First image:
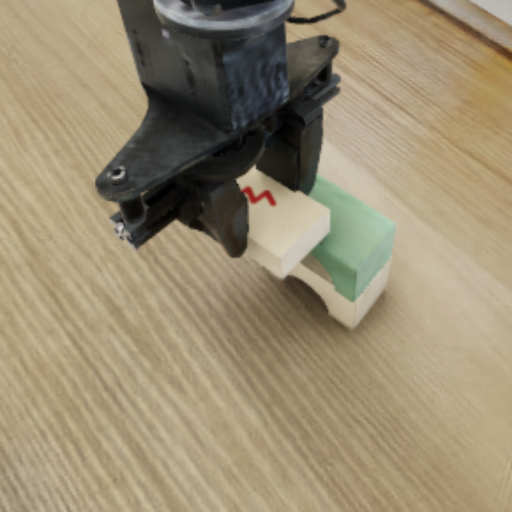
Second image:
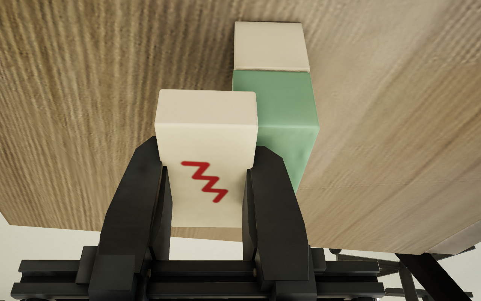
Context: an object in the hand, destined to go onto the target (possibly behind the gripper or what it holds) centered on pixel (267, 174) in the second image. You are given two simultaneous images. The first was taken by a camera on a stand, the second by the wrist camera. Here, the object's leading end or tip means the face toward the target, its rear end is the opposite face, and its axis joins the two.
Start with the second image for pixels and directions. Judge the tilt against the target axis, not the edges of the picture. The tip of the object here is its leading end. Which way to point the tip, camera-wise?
Toward the camera.
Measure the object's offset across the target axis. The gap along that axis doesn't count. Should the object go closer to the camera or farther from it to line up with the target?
Farther
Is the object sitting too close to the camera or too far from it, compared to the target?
Too close
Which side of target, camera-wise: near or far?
Near.
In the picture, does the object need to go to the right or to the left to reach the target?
It needs to go to the right.
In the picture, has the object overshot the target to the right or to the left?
It has overshot to the left.
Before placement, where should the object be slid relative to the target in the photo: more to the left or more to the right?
It should be slid more to the right.
